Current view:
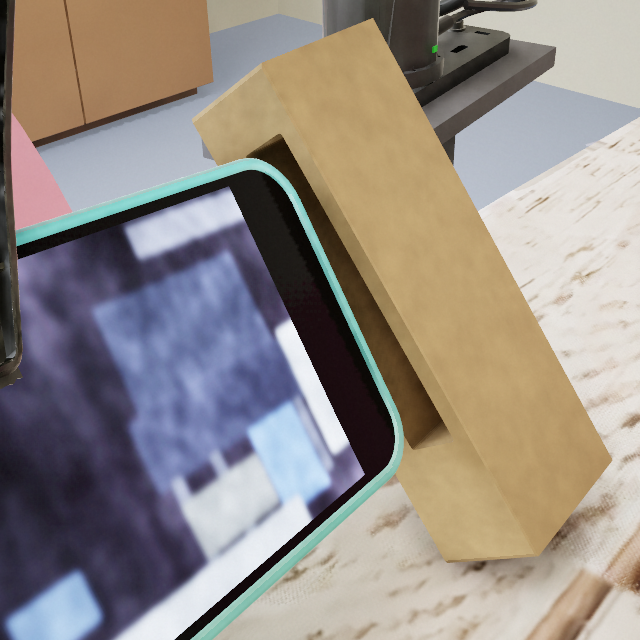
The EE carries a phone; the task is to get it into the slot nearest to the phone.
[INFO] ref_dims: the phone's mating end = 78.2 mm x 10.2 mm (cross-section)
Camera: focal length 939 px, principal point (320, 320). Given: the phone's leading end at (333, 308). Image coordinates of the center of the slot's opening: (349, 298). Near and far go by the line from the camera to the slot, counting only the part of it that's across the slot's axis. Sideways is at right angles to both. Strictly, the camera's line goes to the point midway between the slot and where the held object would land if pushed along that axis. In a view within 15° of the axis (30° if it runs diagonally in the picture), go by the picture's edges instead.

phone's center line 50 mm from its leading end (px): (191, 390)
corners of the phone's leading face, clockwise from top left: (260, 191), (290, 175), (407, 426), (374, 435)
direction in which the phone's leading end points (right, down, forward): [0.56, -0.33, 0.76]
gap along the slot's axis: 5.6 mm
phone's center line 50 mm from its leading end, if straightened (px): (181, 417)
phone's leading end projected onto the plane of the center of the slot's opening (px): (348, 298)

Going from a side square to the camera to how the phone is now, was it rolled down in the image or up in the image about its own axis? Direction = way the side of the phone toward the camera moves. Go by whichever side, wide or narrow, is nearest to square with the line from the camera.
down

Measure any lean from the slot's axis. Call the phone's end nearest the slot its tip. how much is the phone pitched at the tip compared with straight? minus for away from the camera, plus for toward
-9.3°

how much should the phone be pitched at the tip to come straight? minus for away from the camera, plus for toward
+9.3°

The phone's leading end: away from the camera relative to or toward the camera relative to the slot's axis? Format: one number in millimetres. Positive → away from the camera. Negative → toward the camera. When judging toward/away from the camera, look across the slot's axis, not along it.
0.2

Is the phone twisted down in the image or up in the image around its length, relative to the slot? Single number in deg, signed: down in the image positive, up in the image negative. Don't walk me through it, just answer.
1.7

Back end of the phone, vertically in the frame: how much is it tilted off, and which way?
3.5°, up

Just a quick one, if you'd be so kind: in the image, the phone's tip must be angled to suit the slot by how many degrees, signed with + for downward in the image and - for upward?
-3.5°
